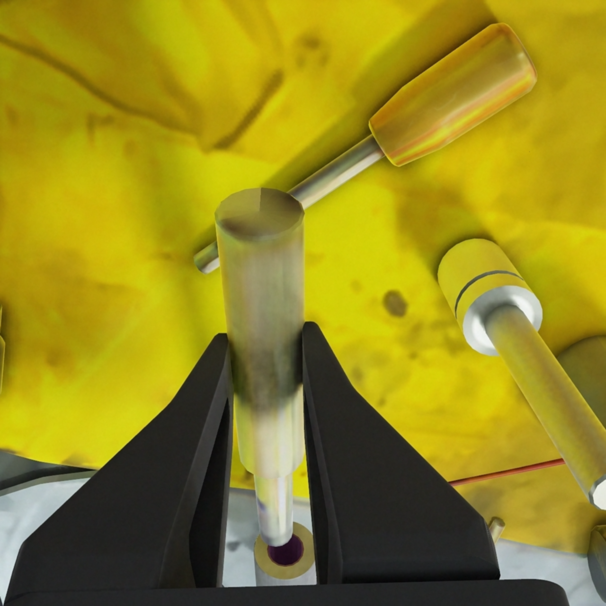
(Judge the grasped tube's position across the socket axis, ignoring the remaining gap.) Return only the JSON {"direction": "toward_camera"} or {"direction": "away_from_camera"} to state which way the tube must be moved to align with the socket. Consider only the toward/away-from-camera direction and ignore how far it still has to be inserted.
{"direction": "away_from_camera"}
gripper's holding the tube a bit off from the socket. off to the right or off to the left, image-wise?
to the left
